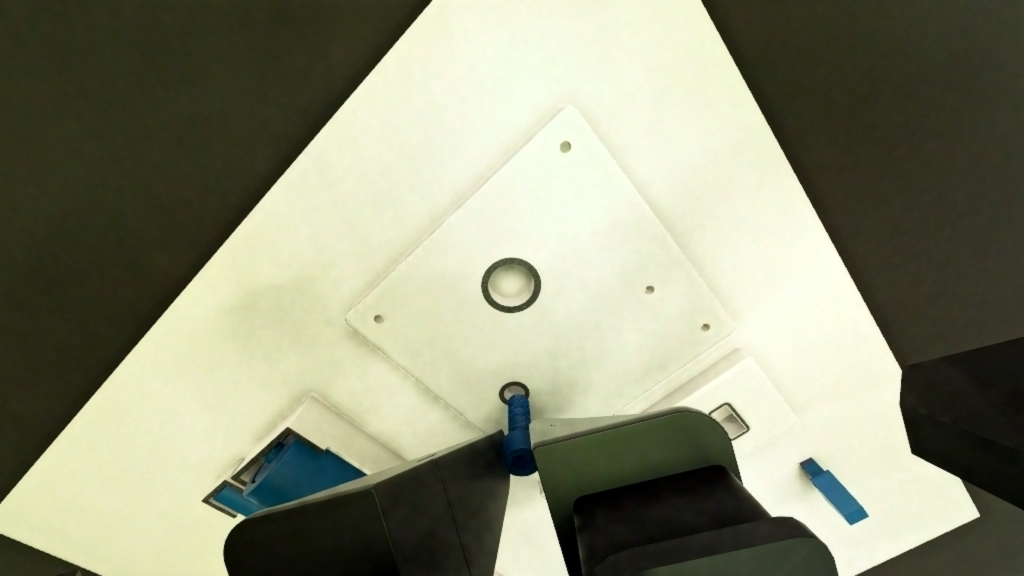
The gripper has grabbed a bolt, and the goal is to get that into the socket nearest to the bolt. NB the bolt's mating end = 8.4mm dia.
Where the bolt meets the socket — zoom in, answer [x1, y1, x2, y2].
[450, 340, 570, 460]
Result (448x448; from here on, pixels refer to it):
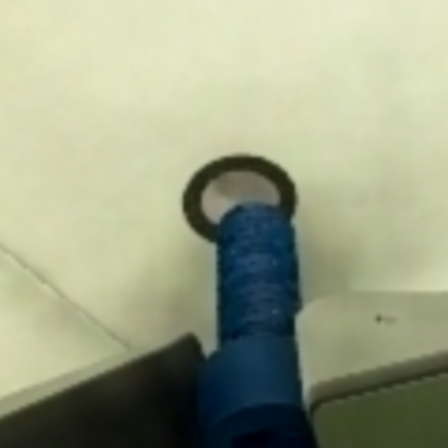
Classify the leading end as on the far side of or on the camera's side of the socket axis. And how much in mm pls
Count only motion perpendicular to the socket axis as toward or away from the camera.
camera's side, 3.8 mm
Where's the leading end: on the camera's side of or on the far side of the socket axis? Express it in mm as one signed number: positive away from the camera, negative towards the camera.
-3.8
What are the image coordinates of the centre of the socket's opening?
x=239, y=202
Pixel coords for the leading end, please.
x=255, y=232
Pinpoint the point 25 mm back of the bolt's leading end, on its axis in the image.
x=270, y=423
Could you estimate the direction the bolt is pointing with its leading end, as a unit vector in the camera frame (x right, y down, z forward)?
[-0.03, -0.38, 0.92]
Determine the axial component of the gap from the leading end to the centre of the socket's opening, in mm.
9.7 mm
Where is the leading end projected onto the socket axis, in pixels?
x=244, y=261
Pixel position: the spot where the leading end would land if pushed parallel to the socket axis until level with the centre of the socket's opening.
x=250, y=173
